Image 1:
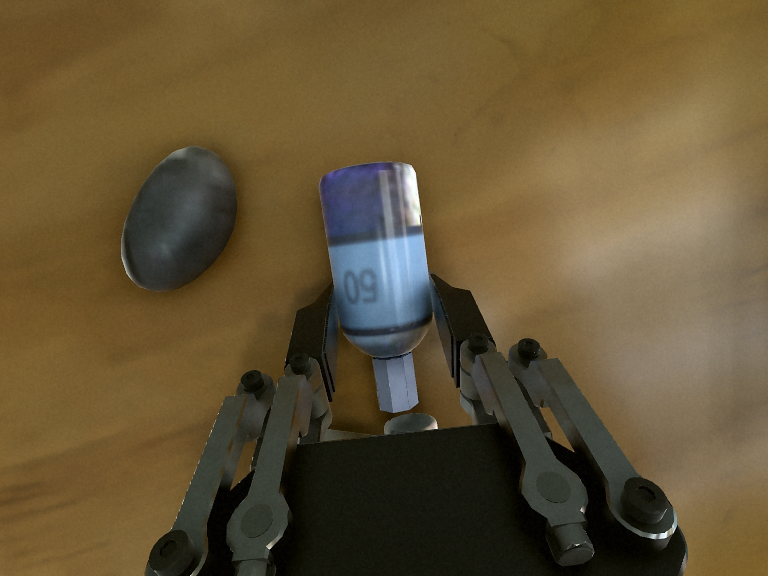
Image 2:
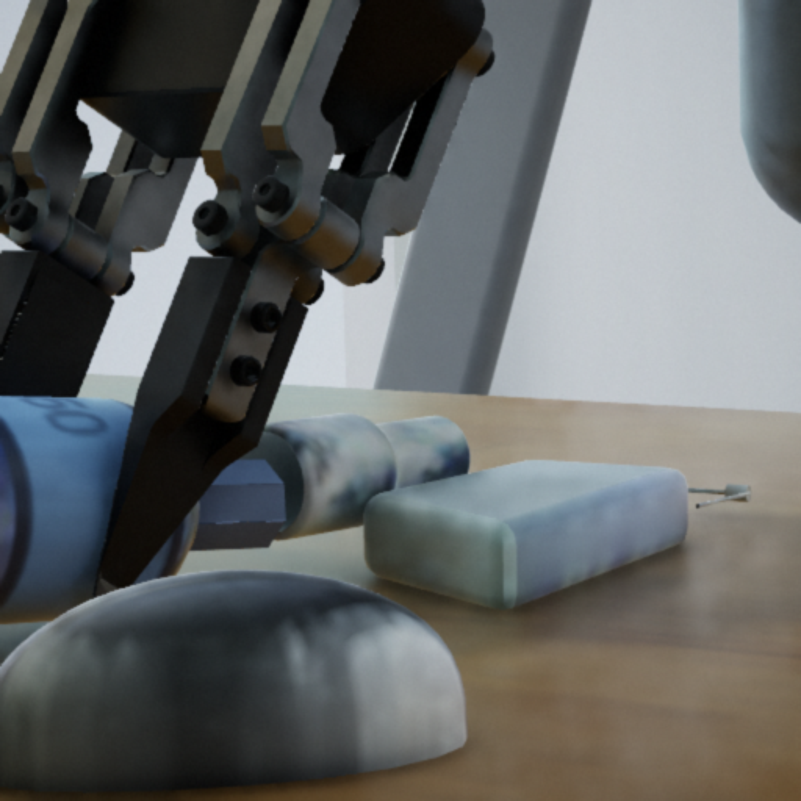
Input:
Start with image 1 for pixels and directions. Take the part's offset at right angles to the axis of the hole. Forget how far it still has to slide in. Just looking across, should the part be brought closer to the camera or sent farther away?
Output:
closer
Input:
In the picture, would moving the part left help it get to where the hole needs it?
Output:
No
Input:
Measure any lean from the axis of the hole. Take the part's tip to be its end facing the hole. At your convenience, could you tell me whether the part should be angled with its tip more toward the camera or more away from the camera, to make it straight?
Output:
Toward
